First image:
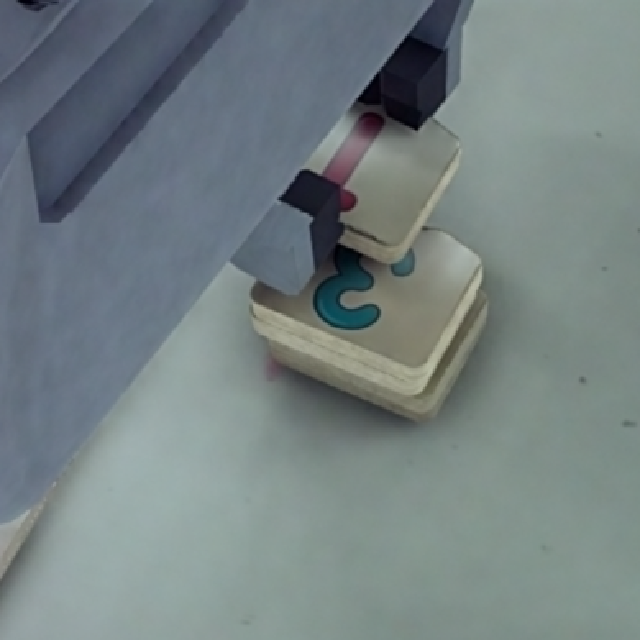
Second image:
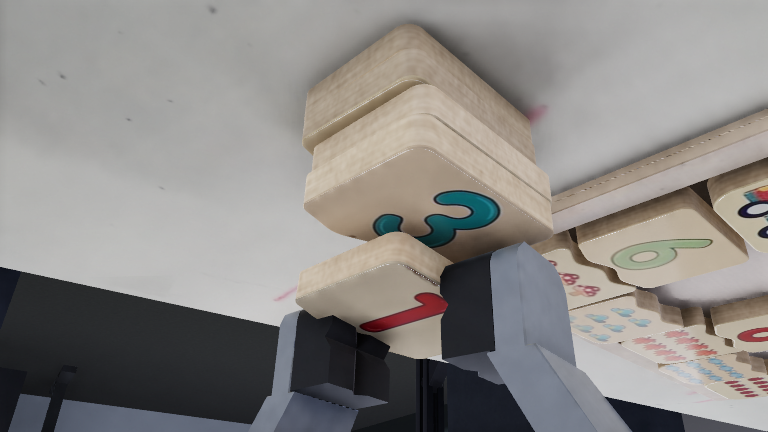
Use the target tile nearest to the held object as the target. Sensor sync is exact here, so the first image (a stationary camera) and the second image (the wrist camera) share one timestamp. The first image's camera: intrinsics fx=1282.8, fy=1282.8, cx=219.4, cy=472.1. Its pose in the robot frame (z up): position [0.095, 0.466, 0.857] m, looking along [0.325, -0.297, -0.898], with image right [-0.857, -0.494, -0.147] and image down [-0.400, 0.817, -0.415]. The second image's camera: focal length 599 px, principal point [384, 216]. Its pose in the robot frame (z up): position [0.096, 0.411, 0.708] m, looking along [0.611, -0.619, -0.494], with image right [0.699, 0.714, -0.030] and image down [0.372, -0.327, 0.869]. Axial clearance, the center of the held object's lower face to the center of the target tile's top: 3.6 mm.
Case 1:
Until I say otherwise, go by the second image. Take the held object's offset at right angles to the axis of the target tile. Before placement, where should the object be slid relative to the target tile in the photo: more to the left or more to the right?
It should be slid more to the right.
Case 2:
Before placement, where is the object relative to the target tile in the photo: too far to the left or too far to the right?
It's too far to the left.
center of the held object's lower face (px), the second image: [406, 291]
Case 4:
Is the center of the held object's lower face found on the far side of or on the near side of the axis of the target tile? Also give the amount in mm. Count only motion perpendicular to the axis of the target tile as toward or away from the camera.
far side, 20.0 mm
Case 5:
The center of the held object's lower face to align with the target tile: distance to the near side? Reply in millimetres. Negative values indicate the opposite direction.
20.0
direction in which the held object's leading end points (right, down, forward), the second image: [0.07, -0.83, 0.55]
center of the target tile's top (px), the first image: [367, 273]
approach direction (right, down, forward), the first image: [0.15, 0.42, 0.90]
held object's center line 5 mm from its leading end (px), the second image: [405, 315]
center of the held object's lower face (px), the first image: [346, 171]
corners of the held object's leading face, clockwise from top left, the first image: [299, 80], [468, 150], [396, 269], [225, 192]
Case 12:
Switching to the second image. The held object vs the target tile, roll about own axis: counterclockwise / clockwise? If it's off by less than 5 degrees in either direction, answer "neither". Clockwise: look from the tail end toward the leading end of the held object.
neither
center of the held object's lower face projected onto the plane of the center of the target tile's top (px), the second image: [406, 274]
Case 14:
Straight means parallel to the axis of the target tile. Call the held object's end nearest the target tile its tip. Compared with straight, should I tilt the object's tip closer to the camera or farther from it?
Closer to the camera.
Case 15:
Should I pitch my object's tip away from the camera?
No.
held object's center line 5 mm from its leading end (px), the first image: [346, 155]
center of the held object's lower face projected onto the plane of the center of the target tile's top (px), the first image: [347, 183]
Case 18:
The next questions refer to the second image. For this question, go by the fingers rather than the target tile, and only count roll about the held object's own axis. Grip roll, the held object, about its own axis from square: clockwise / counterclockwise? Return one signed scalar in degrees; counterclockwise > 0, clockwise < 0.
5
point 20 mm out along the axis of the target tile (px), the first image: [361, 206]
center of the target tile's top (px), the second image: [428, 224]
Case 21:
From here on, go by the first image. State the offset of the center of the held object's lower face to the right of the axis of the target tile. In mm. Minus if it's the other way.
-2.2
